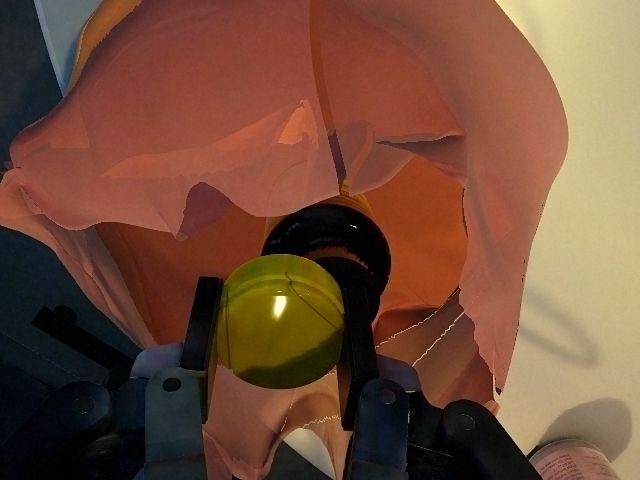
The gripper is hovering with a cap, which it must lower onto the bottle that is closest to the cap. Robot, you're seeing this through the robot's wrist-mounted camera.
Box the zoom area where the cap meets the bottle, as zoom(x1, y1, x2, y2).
zoom(120, 120, 480, 480)
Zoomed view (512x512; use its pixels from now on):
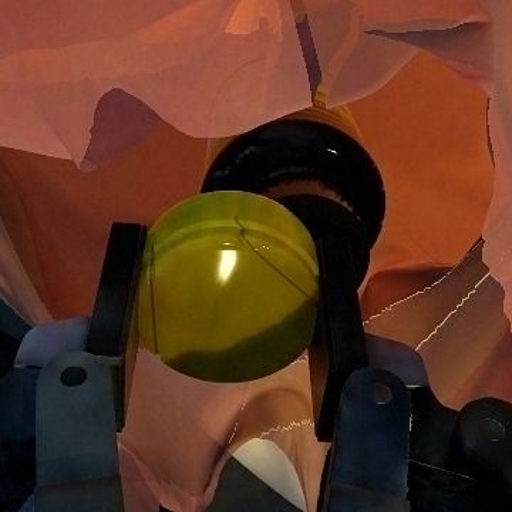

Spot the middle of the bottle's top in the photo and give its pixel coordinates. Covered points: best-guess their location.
(300, 258)

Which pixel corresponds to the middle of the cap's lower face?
(229, 266)

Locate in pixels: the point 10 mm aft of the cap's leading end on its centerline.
(228, 294)

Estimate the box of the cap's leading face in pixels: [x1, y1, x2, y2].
[141, 190, 317, 334]

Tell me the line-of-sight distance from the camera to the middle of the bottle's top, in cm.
17.6 cm

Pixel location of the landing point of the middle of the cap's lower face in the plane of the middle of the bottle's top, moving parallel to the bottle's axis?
(230, 256)

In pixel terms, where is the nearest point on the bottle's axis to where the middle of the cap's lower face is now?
(302, 268)

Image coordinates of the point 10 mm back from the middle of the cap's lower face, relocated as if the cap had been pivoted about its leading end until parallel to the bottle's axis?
(229, 289)

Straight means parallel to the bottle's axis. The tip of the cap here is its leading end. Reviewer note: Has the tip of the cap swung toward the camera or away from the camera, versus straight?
The tip has swung 7° toward the camera.

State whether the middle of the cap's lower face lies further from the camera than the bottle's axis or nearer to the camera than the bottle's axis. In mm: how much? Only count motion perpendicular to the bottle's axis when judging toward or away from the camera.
1.6 mm nearer
